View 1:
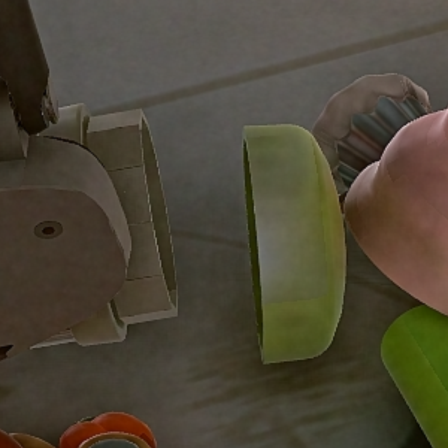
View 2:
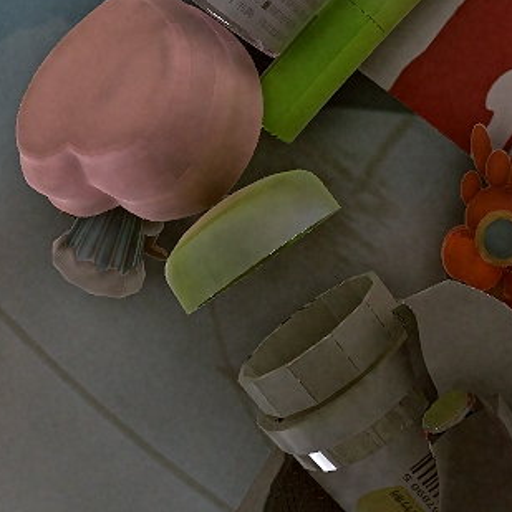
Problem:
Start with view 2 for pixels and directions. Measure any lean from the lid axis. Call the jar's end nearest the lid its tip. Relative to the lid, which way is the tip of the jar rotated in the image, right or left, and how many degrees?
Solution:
Left, 2 degrees
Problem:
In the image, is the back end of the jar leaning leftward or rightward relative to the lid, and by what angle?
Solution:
Rightward, 2°
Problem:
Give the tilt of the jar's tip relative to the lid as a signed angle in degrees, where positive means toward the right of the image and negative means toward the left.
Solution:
-2°
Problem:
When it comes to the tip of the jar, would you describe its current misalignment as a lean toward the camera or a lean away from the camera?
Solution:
Toward
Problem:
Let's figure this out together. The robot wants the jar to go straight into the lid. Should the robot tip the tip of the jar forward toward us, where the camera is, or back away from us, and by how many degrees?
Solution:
Back away from us, 6 degrees.
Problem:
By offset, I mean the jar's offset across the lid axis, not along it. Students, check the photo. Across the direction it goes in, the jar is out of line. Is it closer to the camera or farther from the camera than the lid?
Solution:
Closer
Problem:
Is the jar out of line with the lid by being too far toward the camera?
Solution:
Yes
